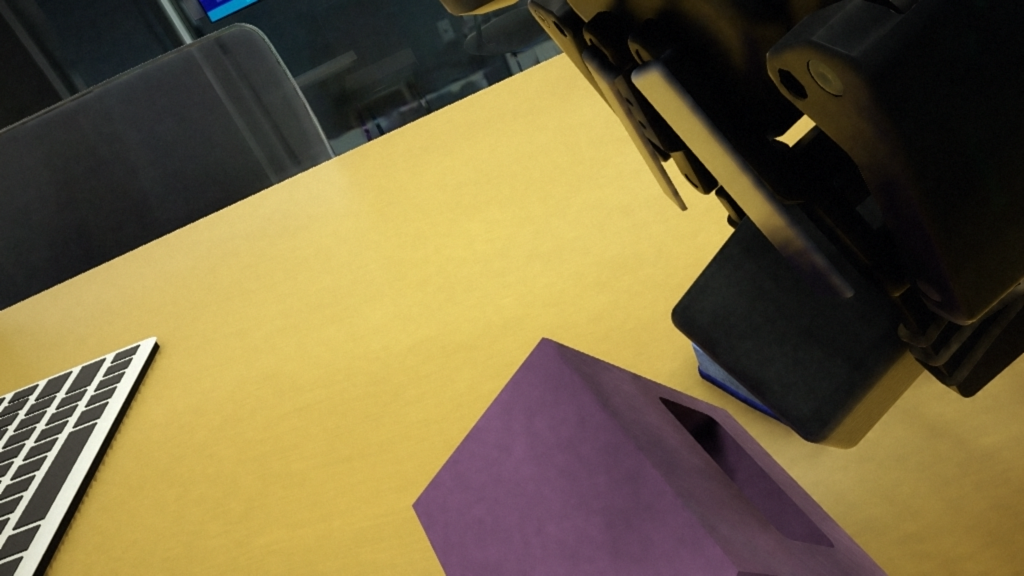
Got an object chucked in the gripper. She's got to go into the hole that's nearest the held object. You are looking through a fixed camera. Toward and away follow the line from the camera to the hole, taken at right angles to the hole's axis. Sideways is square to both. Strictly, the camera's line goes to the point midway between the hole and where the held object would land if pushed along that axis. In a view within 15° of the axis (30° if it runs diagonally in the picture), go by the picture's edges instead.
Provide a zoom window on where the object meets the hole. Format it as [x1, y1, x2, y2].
[530, 106, 1000, 576]
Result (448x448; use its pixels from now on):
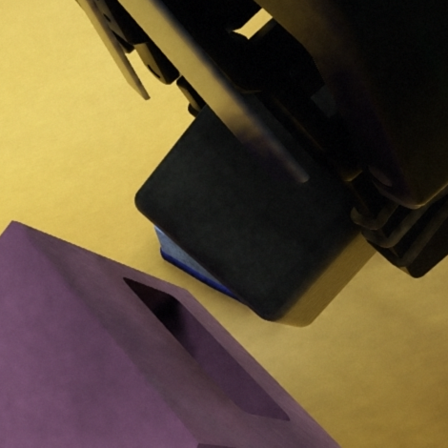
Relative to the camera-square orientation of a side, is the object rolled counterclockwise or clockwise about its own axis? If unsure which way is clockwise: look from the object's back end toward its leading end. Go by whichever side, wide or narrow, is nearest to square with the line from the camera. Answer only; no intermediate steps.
clockwise
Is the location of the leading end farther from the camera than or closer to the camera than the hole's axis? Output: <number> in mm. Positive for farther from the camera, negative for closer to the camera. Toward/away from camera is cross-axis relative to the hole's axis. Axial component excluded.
-9.2
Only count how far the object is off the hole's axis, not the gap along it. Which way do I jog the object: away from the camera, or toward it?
away
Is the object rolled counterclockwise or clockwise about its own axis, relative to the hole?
counterclockwise
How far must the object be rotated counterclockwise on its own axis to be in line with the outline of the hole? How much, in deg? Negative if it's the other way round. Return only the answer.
-8
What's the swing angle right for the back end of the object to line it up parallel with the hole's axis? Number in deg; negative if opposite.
1
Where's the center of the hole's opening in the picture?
(203, 345)
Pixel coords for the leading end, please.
(211, 266)
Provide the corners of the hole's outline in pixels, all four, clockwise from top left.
(117, 274), (174, 295), (295, 422), (242, 412)
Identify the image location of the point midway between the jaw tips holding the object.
(348, 195)
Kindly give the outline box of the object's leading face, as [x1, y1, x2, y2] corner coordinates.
[127, 203, 299, 332]
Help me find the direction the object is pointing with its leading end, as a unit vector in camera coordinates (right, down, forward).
[-0.57, 0.79, 0.23]
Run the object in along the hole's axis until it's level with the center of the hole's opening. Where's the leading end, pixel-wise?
(164, 321)
